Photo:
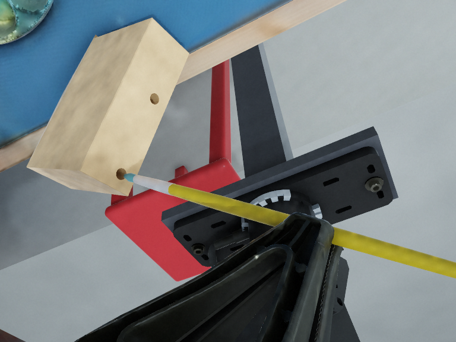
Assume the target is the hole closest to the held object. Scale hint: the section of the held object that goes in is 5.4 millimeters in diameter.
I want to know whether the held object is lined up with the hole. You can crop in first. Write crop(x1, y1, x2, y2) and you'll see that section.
crop(80, 130, 180, 230)
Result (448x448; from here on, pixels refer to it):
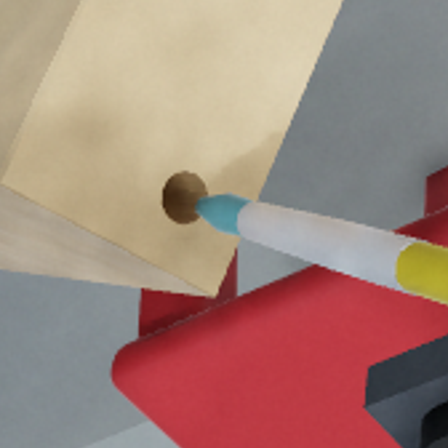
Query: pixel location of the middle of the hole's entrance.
[184, 197]
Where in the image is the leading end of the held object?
[202, 206]
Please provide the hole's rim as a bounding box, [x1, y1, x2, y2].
[161, 171, 207, 224]
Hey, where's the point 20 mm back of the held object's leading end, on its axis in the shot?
[291, 231]
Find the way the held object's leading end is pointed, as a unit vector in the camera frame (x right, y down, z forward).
[-0.66, -0.13, 0.74]
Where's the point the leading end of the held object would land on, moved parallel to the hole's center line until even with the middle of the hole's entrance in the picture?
[194, 205]
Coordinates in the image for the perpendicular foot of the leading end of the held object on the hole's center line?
[192, 198]
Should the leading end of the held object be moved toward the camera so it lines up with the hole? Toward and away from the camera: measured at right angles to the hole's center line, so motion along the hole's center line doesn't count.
Yes
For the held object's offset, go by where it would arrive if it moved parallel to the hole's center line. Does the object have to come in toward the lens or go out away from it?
in
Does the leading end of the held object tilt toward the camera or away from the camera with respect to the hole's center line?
Away
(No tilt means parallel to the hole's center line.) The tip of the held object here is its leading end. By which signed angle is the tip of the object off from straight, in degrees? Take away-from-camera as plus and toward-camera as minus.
+5°
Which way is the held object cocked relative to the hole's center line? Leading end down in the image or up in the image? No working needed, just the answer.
Up
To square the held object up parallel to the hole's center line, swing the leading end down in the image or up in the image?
Down
